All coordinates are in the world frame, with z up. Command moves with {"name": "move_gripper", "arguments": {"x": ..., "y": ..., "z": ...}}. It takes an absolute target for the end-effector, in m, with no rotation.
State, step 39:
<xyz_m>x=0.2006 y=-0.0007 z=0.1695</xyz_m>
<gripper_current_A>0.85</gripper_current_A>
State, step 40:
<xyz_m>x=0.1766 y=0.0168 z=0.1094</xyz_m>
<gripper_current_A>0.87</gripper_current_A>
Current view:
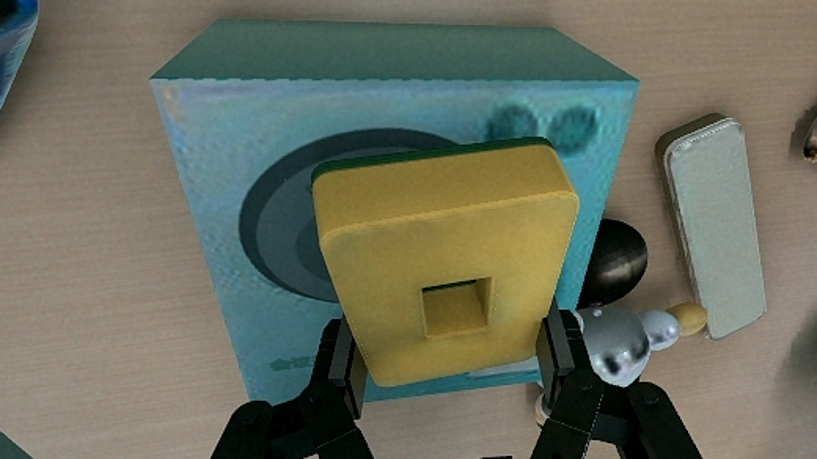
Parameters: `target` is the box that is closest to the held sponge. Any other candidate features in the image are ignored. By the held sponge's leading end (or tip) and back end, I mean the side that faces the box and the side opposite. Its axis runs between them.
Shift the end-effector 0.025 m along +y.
{"name": "move_gripper", "arguments": {"x": 0.1766, "y": 0.0418, "z": 0.1094}}
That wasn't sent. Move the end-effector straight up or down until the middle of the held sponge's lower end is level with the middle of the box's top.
{"name": "move_gripper", "arguments": {"x": 0.1766, "y": 0.0168, "z": 0.0909}}
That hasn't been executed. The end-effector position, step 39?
x=0.2006 y=-0.0007 z=0.1695
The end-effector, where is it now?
x=0.1766 y=0.0168 z=0.1094
